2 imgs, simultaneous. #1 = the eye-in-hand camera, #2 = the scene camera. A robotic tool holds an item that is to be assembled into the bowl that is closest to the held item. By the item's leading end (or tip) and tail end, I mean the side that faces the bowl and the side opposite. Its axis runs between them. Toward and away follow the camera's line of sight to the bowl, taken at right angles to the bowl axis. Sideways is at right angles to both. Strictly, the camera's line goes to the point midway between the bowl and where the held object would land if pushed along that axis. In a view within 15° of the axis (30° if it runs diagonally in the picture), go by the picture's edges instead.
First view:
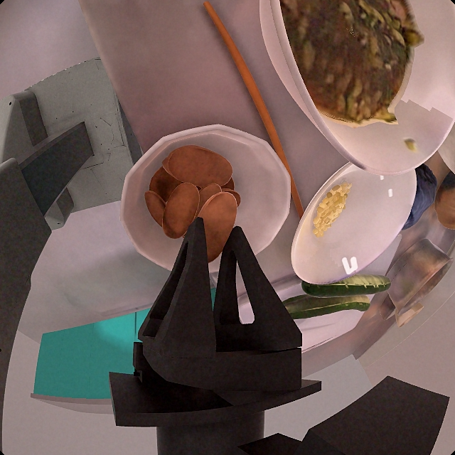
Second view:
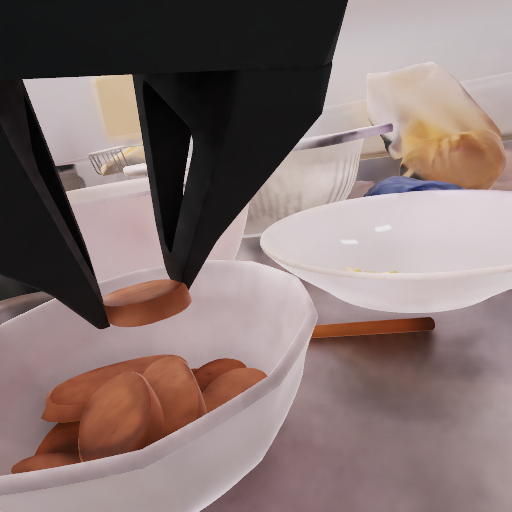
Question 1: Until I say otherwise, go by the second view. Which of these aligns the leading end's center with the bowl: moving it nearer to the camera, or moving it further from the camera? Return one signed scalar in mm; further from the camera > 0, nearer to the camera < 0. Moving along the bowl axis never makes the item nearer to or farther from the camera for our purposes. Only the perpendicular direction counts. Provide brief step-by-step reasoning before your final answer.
The second view: leading end at (146, 307), bowl at (138, 319)
The first view: leading end at (211, 229), bowl at (210, 216)
Let g be the gap along the axis, d the offset away from the second view's camera, and s the offset to the right in the second view
s ≈ 3.2 mm
In the second view it looks 2.8 mm out along the axis: 0.92 g + 0.4 d - 0.01 s = 2.8
In the first view it looks 8.8 mm out along the axis: 0.59 g - 0.59 d + 0.55 s = 8.8
Solving: g = 5.8 mm, d = -6.2 mm
=> 6.2
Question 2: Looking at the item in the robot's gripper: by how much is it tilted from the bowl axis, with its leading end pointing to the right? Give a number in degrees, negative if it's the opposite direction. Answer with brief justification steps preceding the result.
Leading end at (146, 307)
10 mm back along its center line: (136, 277)
If it were straight, that would be at (138, 278)
The difference has a component of 0.9 px to the left
At about 3.44 px/mm, that's 0.9 / 3.44 = 0.3 mm
Its tail end leans asin(0.3 / 10) = 2° that way, so its leading end points to the right
=> 2
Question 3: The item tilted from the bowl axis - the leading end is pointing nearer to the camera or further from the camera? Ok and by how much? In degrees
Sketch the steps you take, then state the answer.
If it were straight, the item would be seen about 68° from end-on
It's seen about 80° from end-on
Its tail end leans 80 - 68 = 12° further from the camera, so its leading end points nearer to the camera
=> Nearer, 12°
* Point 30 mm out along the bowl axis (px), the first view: (219, 247)
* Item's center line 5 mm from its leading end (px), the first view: (213, 233)
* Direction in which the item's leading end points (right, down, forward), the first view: [-0.31, -0.43, 0.85]
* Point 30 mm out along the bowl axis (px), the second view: (113, 232)
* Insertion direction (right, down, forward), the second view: [0.15, 0.94, 0.30]
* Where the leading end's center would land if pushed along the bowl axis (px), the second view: (150, 323)
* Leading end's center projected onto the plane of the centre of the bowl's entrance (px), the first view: (209, 224)
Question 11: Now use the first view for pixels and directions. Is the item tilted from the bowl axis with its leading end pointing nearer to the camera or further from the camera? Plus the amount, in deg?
Further, 10°
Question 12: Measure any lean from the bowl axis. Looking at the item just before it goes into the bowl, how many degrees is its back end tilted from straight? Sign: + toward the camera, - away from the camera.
+10°
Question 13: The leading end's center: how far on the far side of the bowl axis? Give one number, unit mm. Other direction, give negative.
6.7
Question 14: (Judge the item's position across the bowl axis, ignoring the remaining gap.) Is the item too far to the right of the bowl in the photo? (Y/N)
N
